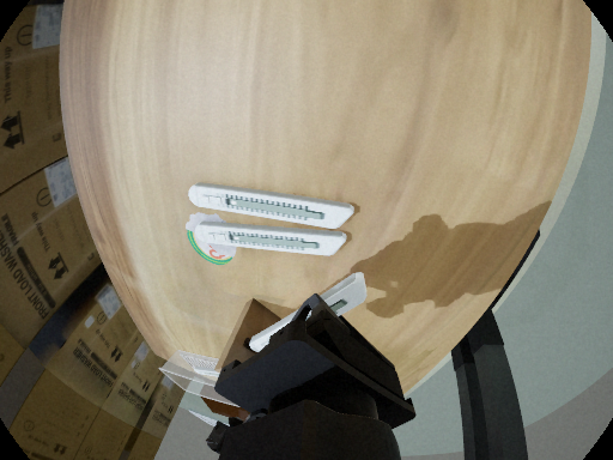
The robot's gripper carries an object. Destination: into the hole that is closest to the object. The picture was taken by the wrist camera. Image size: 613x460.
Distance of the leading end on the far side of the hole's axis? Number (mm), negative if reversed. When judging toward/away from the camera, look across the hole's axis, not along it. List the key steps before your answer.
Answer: Leading end at (255, 346), hole at (253, 346)
Gap along the axis ≈ 6.1 mm
Pushed straight in, it lands at (252, 348)
Its miss has a component of 1.7 px closer to the camera
Scale that way ≈ 0.71 px/mm
Offset = 1.7 / 0.71 = 2.4 mm
Answer: -2.4

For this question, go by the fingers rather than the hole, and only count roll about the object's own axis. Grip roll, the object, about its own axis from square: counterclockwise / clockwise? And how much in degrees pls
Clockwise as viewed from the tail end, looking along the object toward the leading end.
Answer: 6 degrees counterclockwise

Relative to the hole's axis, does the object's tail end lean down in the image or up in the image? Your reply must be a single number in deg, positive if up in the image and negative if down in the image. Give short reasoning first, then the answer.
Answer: Leading end at (255, 346)
50 mm back along its center line: (282, 332)
If it were straight, that would be at (283, 335)
The difference has a component of 3.2 px up in the image
At about 1.02 px/mm, that's 3.2 / 1.02 = 3.1 mm
Its tail end leans asin(3.1 / 50) = 4° that way, so its leading end points down in the image
Answer: +4

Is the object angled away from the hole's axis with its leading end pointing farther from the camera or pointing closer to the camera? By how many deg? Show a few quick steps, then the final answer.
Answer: If it were straight, the object would be seen about 36° from end-on
It's seen about 36° from end-on
Its tail end leans 36 - 36 = 0°
Answer: 0 degrees

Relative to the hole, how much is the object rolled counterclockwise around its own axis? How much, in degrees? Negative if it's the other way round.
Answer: +1

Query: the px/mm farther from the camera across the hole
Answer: 0.7

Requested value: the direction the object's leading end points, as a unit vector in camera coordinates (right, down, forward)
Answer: [-0.66, 0.58, 0.47]
